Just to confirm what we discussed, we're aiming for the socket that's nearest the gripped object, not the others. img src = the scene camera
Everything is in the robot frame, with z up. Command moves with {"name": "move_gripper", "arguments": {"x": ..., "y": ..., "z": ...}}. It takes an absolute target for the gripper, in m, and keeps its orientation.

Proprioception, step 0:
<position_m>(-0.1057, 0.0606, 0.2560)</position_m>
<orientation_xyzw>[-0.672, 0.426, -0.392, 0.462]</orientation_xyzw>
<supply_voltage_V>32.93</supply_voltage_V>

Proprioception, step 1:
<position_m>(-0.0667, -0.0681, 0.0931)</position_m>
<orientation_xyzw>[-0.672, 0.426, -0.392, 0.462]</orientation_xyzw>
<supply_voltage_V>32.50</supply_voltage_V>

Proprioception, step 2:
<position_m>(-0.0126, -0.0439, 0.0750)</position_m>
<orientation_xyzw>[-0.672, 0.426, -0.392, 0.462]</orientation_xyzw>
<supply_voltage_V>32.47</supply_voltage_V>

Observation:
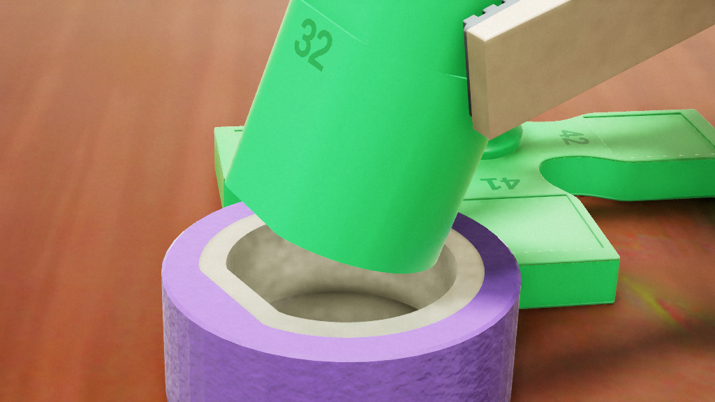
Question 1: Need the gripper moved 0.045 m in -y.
{"name": "move_gripper", "arguments": {"x": -0.0126, "y": -0.0889, "z": 0.0750}}
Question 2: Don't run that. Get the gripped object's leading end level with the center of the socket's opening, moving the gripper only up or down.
{"name": "move_gripper", "arguments": {"x": -0.0126, "y": -0.0439, "z": 0.0637}}
